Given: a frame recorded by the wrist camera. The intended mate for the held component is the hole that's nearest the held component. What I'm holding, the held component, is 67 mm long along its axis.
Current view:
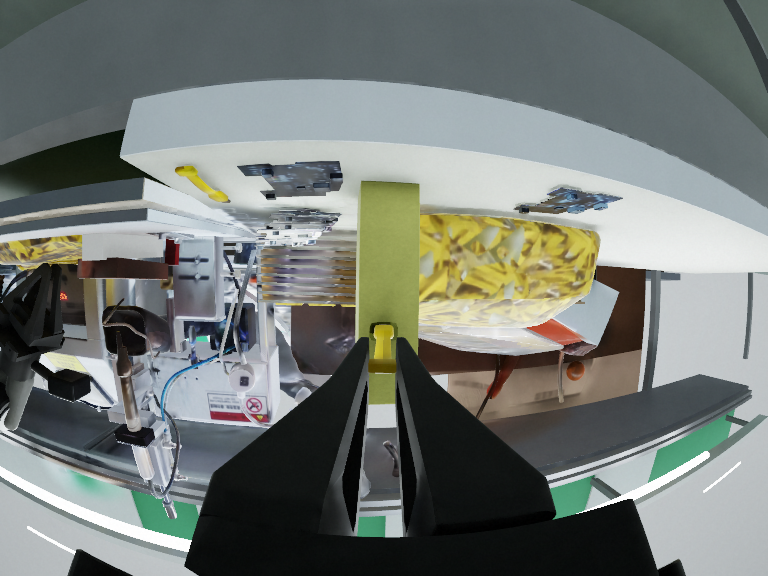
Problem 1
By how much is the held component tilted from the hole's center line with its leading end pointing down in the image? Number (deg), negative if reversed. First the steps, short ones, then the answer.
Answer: Leading end at (384, 325)
50 mm back along its center line: (383, 354)
If it were straight, that would be at (399, 341)
The difference has a component of 12.1 px down in the image
At about 2.56 px/mm, that's 12.1 / 2.56 = 4.7 mm
Its tail end leans asin(4.7 / 50) = 5° that way, so its leading end points up in the image
Answer: -5
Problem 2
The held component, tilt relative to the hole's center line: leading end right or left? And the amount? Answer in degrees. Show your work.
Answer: Leading end at (384, 325)
50 mm back along its center line: (383, 354)
If it were straight, that would be at (399, 341)
The difference has a component of 16.6 px left
At about 2.59 px/mm, that's 16.6 / 2.59 = 6.4 mm
Its tail end leans asin(6.4 / 50) = 7° that way, so its leading end points right
Answer: 7 degrees right
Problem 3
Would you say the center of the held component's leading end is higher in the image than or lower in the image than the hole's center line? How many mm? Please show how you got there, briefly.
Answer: Leading end at (384, 325), hole at (383, 331)
Gap along the axis ≈ 2.1 mm
Pushed straight in, it lands at (383, 325)
Its miss has a component of 6.3 px up in the image
Scale that way ≈ 1.85 px/mm
Offset = 6.3 / 1.85 = 3.4 mm
Answer: 3.4 mm higher
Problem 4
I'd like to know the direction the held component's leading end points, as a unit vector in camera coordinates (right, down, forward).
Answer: [0.01, -0.11, 0.99]
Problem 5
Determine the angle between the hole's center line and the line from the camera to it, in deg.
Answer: 11
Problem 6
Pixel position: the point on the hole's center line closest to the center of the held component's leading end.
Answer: (384, 332)
